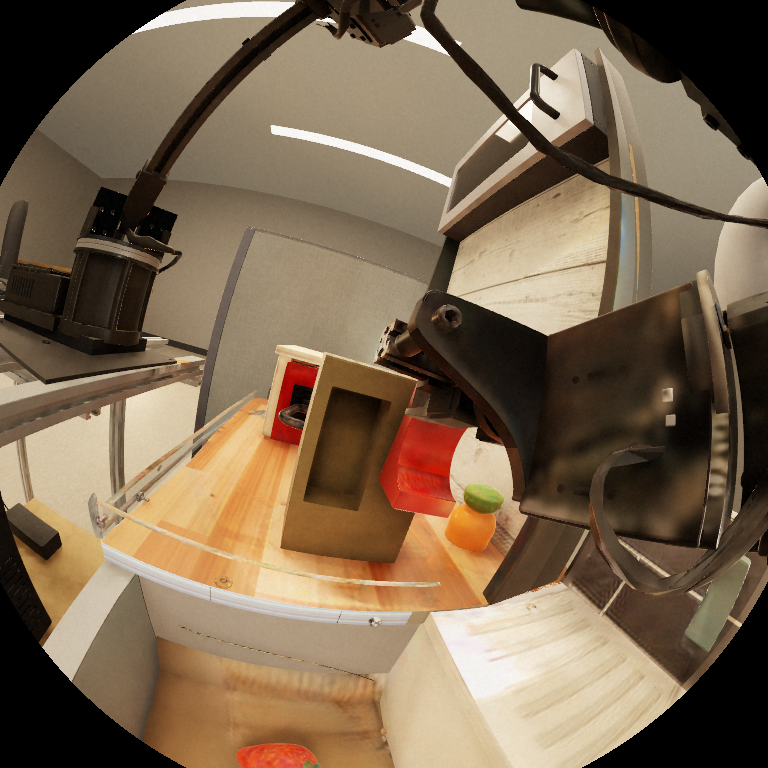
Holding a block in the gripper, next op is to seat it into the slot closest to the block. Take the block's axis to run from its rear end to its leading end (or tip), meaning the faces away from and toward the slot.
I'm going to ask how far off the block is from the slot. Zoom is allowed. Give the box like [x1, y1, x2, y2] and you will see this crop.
[180, 230, 580, 630]
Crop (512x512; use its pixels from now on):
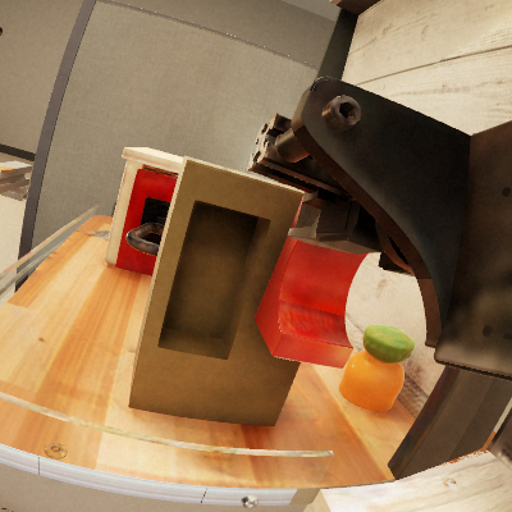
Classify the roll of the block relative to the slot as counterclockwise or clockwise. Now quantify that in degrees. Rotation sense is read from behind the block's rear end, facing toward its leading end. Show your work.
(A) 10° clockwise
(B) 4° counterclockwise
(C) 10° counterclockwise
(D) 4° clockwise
Across its leading end, its midline runs from (285, 326) to (341, 189)
Matched to the slot, that would run from (290, 327) to (336, 187)
So it's rolled about 4° clockwise
Final answer: D
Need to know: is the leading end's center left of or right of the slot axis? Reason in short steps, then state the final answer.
Leading end at (313, 260), slot at (211, 286)
Gap along the axis ≈ 1.1 mm
Pushed straight in, it lands at (312, 259)
Its miss has a component of 101.4 px right
Scale that way ≈ 2.53 px/mm
Offset = 101.4 / 2.53 = 40.1 mm
Final answer: right
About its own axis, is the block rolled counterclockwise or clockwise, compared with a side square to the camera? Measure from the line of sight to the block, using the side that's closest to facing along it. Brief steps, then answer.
Across its leading end, its midline runs from (285, 326) to (341, 189)
Square to the camera, that would run from (263, 317) to (361, 202)
So it's rolled about 21° counterclockwise
Final answer: counterclockwise
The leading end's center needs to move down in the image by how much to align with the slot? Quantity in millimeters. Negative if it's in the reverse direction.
+8.0
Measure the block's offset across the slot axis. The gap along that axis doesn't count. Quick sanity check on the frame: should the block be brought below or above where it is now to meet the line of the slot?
Below
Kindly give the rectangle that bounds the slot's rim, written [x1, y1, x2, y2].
[157, 199, 271, 360]
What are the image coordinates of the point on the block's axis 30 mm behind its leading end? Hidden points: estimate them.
(345, 287)
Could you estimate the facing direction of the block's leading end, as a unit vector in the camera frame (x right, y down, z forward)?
[-0.22, -0.15, 0.96]
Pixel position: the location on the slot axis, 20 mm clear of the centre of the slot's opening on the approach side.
(218, 308)
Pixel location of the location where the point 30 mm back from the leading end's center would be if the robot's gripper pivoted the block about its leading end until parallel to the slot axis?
(345, 287)
